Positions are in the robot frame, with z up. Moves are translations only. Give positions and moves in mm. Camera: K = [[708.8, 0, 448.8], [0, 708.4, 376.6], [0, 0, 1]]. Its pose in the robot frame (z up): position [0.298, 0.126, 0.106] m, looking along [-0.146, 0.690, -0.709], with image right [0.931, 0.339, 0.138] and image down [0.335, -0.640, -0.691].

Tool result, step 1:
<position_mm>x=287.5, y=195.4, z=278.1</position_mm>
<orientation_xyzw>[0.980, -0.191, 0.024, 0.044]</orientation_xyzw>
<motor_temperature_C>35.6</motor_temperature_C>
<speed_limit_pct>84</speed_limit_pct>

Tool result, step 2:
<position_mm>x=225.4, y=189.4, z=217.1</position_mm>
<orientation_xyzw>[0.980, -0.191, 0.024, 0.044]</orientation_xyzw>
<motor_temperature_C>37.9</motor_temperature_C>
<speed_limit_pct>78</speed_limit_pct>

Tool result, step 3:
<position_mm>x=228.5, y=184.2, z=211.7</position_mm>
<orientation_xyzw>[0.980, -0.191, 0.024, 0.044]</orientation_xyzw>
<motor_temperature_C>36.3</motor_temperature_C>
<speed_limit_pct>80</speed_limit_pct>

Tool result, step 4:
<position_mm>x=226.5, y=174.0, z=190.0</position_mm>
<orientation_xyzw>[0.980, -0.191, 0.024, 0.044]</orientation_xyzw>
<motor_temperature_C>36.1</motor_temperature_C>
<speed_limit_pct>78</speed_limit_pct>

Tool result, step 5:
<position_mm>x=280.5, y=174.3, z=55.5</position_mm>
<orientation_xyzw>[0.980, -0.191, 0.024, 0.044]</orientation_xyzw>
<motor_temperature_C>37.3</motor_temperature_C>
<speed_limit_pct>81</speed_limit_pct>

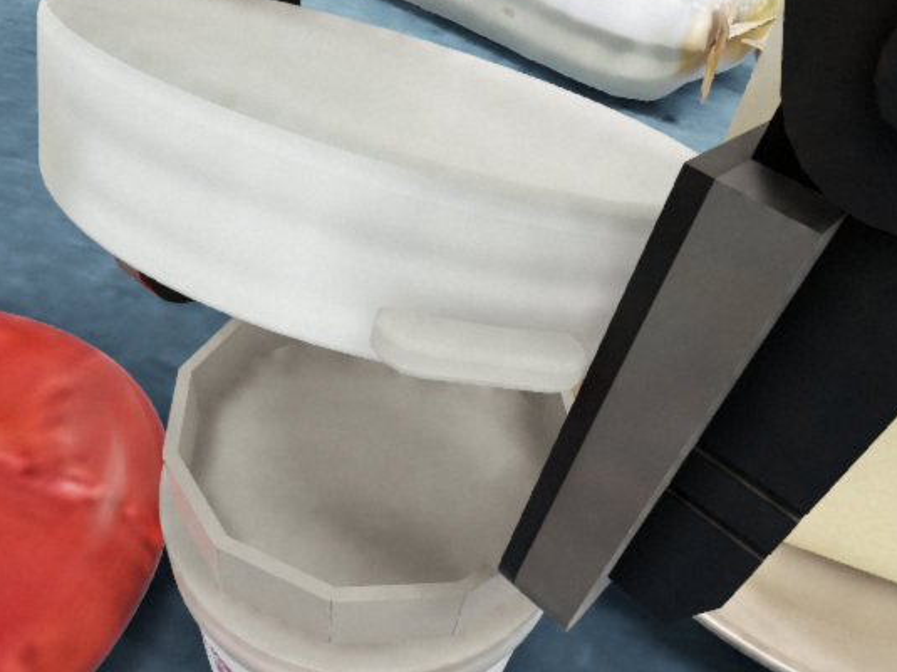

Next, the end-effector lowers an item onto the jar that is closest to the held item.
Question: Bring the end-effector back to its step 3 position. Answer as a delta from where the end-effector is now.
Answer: x=-52.0, y=9.9, z=156.2
